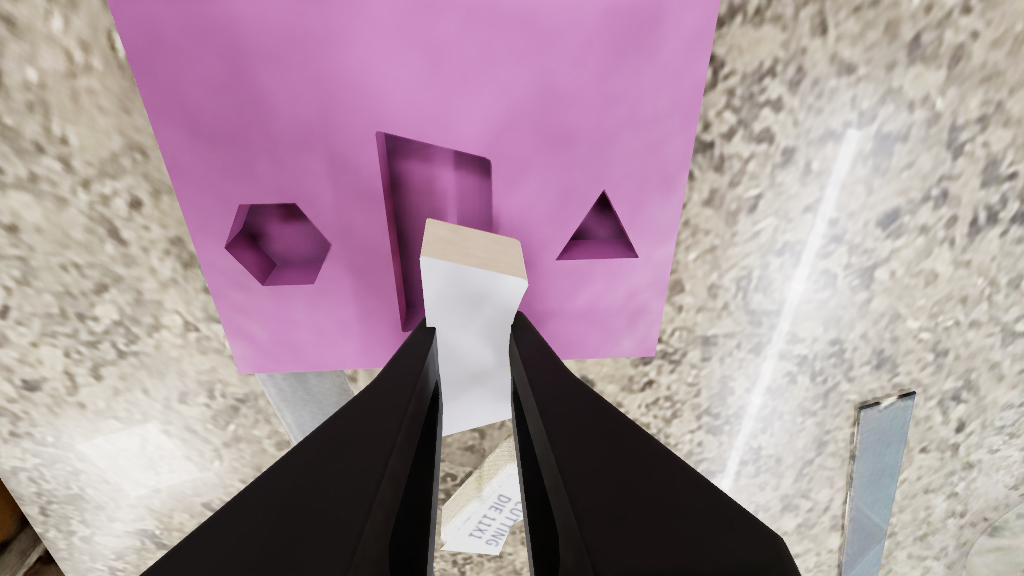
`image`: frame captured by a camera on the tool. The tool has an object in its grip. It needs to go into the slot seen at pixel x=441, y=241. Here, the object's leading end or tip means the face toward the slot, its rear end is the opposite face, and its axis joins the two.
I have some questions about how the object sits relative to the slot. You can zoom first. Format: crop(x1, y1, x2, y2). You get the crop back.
crop(100, 16, 660, 576)
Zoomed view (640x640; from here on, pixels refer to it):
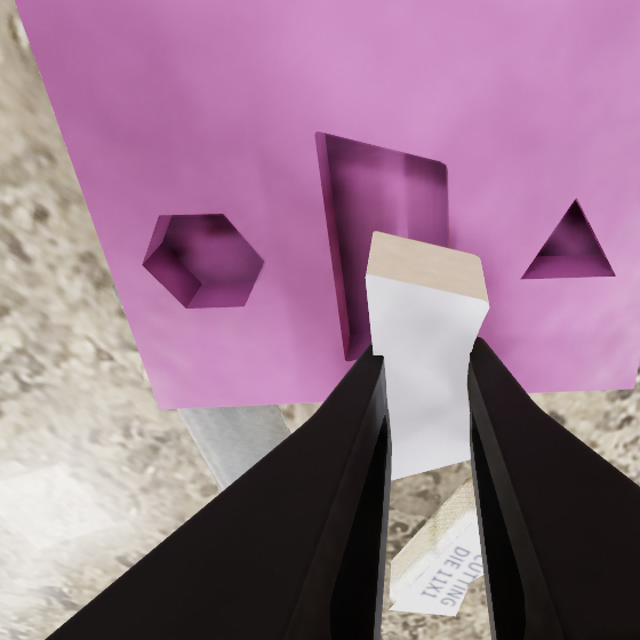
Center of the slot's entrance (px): (390,257)
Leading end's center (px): (431,334)
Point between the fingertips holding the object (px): (428,361)
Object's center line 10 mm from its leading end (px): (432,362)
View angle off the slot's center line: 26 degrees
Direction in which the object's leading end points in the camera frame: [-0.07, -0.52, 0.85]
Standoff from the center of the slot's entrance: 5.2 mm
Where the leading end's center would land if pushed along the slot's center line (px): (431,321)
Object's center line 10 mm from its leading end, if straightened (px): (432,361)

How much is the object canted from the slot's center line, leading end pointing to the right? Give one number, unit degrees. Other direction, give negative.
0

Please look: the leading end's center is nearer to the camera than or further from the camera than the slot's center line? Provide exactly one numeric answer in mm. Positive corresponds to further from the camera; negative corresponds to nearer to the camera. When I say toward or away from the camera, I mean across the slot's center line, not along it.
15.1

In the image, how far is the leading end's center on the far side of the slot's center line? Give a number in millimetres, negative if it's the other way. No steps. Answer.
15.1
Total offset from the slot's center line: 17.6 mm
